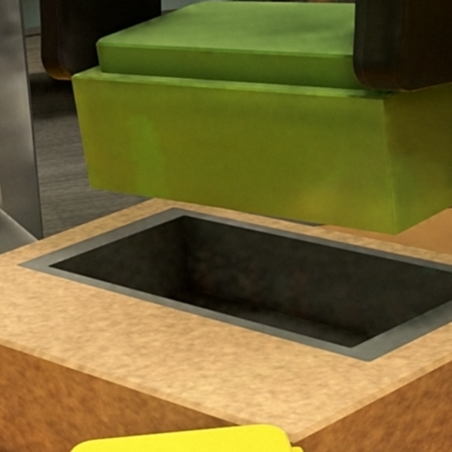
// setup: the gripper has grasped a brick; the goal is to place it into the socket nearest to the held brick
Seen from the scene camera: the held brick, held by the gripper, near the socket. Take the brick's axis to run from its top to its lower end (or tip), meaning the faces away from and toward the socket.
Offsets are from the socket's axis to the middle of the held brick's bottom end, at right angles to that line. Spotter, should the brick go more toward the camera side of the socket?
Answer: No
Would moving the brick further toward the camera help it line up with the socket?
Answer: No
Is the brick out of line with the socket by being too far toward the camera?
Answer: Yes
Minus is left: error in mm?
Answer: 7 mm
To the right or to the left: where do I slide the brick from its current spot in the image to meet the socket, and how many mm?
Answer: To the left, 7 mm
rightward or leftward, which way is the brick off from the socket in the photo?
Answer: rightward
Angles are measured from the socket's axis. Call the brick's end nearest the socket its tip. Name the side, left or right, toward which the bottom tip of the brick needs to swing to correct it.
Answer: left
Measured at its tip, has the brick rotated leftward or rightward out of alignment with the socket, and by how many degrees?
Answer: Rightward, 4.7°
